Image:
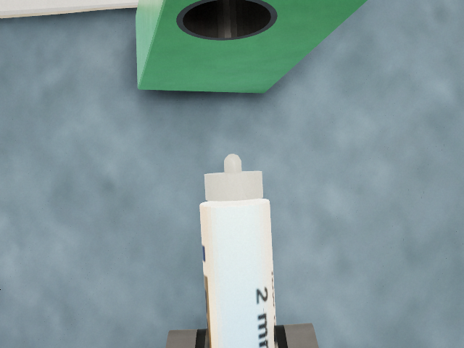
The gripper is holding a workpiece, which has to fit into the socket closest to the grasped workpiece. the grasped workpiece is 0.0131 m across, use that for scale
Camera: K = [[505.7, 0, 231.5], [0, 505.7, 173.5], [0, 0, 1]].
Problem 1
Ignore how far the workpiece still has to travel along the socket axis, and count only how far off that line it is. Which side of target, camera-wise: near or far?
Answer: Near.
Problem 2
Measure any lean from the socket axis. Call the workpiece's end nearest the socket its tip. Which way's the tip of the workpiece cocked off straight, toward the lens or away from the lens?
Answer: Toward
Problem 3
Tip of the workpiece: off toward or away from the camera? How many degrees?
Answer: Toward, 10°
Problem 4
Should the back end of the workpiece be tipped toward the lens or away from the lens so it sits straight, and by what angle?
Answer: Toward the lens, 10°
